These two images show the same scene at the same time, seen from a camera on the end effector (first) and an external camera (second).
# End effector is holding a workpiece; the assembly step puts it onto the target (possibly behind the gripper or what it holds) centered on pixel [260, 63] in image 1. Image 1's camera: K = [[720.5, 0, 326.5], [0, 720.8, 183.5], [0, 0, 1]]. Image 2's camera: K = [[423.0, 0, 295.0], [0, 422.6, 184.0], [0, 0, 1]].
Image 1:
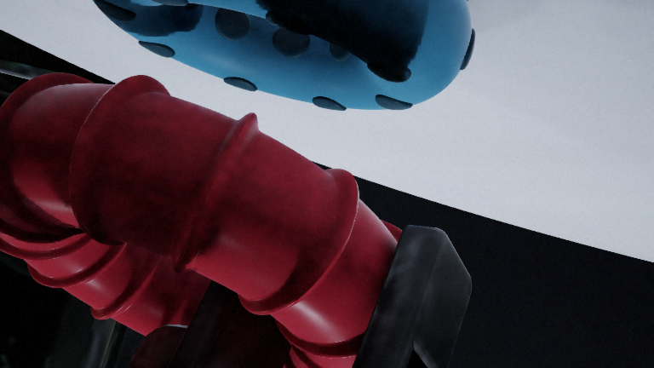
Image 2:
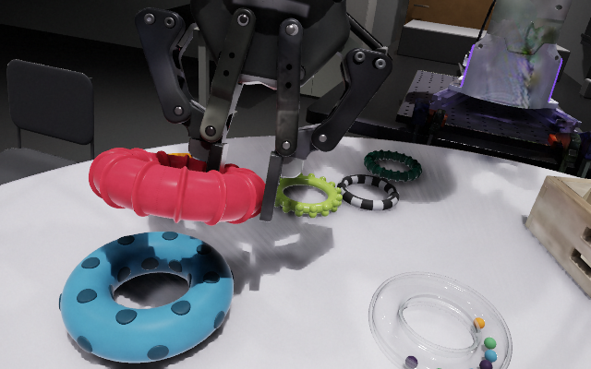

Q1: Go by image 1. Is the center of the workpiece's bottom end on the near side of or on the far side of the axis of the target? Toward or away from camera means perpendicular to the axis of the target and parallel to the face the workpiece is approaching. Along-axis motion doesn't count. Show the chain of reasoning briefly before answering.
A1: Image 1: leading end at x=226, y=198, target at x=260, y=63
Image 2: leading end at x=179, y=207, target at x=150, y=269
Let g be the gap along the axis, d the offset away from image 1's camera, and s the offset to the right in image 1
s ≈ 1.0 mm
In image 1 it looks 29.6 mm out along the axis: 0.97 g + 0.24 d = 29.6
In image 2 it looks 17.8 mm across the axis (right is positive): -0.87 d + 0.49 s = 17.8
Solving: g = 35.4 mm, d = -19.9 mm
So: near side
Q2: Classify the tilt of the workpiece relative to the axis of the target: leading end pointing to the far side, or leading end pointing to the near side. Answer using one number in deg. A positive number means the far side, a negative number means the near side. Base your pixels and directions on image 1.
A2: 20
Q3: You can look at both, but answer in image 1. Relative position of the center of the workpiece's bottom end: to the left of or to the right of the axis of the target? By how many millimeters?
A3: 1.0 mm right
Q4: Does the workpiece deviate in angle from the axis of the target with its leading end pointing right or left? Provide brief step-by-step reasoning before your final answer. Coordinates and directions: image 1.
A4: Leading end at x=226, y=198
20 mm back along its center line: x=184, y=280
If it were straight, that would be at x=200, y=289
The difference has a component of 17.7 px left
At about 4.89 px/mm, that's 17.7 / 4.89 = 3.6 mm
Its rear end leans asin(3.6 / 20) = 10° that way, so its leading end points right
So: right
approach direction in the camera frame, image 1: [0.26, -0.96, 0.10]
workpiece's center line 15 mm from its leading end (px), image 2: x=183, y=182
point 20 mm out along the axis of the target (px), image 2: x=148, y=241
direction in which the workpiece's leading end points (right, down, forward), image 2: [-0.19, 0.98, 0.11]
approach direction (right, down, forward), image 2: [-0.11, 0.87, 0.48]
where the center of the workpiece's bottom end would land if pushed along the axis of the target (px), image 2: x=180, y=256
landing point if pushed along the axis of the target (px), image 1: x=270, y=44
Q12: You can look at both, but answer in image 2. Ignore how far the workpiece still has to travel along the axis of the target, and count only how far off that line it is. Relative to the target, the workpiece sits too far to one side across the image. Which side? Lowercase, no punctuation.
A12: right
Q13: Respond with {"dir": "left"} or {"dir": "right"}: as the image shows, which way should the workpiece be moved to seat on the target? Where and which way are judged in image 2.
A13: {"dir": "left"}
